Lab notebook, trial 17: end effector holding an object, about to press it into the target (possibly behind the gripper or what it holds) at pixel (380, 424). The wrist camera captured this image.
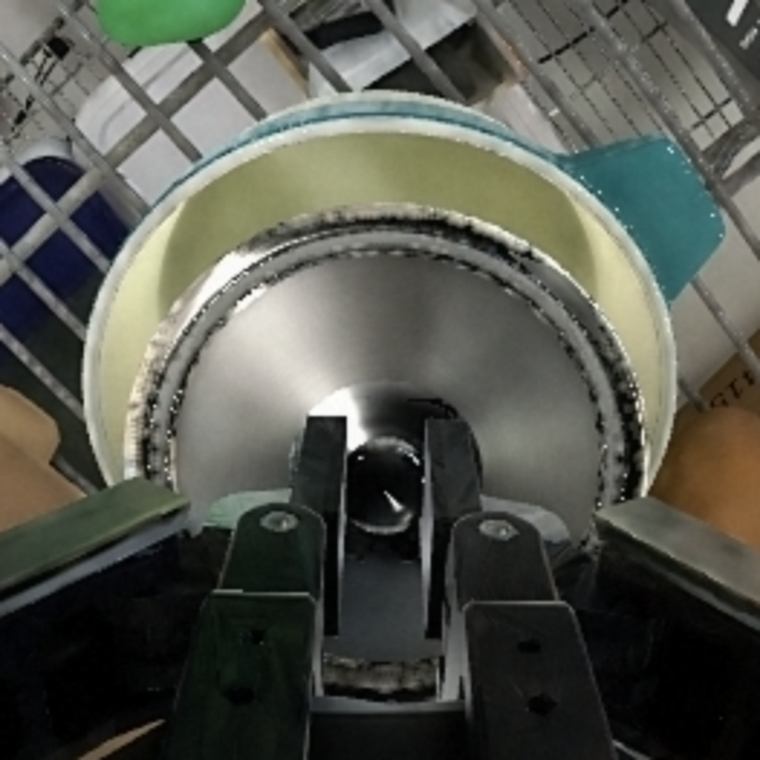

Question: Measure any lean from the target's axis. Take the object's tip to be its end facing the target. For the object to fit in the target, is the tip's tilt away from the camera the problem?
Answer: Yes
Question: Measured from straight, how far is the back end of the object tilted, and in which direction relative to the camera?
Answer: 19°, toward the camera
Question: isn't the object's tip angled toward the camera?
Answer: no
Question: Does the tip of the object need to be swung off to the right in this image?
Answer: No.
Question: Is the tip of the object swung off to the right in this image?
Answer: Yes.
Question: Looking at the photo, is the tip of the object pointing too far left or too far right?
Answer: It's pointing too far right.
